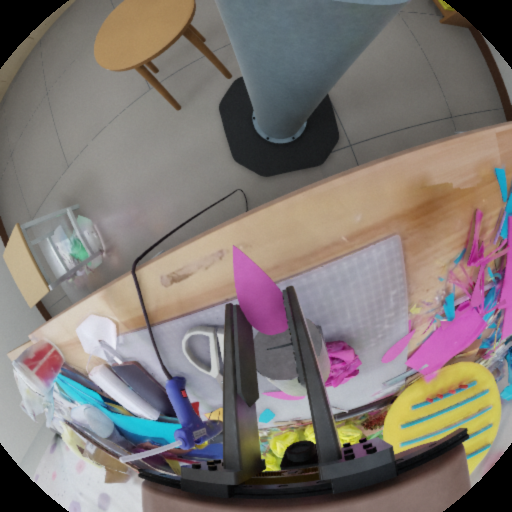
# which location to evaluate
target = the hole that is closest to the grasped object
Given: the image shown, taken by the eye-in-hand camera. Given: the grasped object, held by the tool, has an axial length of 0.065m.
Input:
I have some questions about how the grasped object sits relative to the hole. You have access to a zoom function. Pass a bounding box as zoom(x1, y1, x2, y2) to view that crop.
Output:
zoom(190, 210, 370, 390)
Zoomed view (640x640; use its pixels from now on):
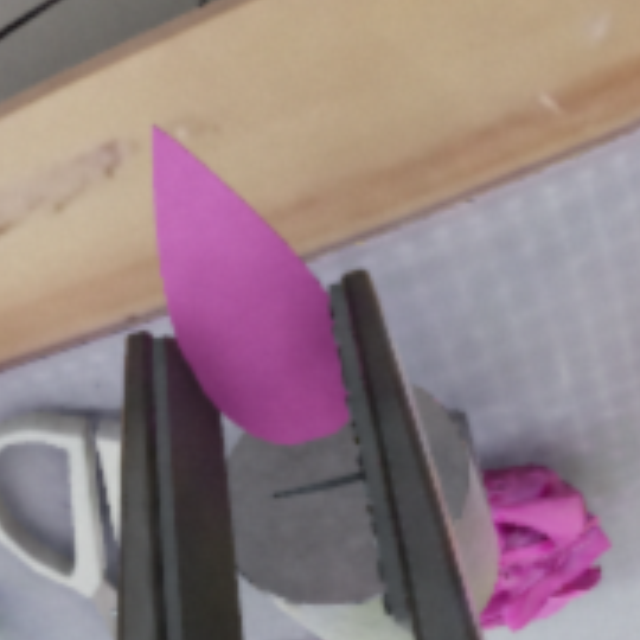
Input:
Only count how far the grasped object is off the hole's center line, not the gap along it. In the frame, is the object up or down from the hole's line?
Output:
It's down from the line in the frame.
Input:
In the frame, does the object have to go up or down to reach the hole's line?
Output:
It has to go up in the frame.
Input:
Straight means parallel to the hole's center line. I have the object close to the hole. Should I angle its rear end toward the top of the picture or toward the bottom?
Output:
Bottom
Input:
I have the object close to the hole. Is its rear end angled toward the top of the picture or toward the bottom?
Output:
Top
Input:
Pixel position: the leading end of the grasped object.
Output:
[312, 438]
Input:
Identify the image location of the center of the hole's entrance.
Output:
[336, 482]
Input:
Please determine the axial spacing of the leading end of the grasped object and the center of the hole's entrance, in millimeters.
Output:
22.0
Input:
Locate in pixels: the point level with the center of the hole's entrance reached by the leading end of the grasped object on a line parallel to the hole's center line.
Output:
[346, 488]
